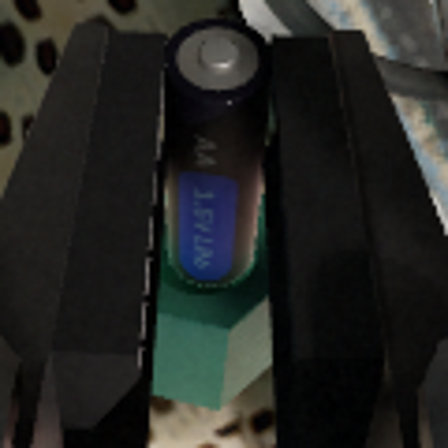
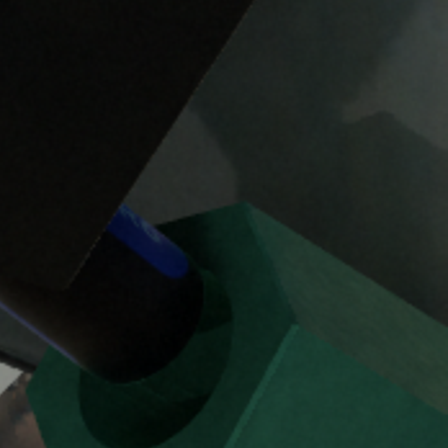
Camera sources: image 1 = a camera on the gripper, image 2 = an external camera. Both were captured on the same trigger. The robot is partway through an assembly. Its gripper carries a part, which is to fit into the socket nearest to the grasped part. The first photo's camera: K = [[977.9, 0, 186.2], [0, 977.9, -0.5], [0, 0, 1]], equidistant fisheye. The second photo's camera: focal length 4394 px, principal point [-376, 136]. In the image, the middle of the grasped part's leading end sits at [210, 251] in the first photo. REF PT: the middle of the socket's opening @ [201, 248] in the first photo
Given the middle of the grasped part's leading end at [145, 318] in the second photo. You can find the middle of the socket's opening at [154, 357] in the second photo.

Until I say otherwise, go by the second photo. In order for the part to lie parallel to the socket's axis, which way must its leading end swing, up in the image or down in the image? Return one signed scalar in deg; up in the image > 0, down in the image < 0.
5
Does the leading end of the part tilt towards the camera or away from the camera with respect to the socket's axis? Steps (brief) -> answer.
Leading end at [145, 318]
10 mm back along its center line: [79, 268]
If it were straight, that would be at [71, 275]
The difference has a component of 3.4 px towards the camera
At about 7.1 px/mm, that's 3.4 / 7.1 = 0.5 mm
Its tail end leans asin(0.5 / 10) = 3° that way, so its leading end points away from the camera
Answer: away
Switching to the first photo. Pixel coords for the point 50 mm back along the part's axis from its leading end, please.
[218, 51]
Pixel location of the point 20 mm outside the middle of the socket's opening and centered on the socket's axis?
[206, 172]
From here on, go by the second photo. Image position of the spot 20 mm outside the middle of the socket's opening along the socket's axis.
[5, 270]
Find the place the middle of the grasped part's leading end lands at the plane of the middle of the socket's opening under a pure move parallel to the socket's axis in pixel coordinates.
[163, 329]
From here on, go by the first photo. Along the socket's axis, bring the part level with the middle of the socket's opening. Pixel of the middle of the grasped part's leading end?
[210, 259]
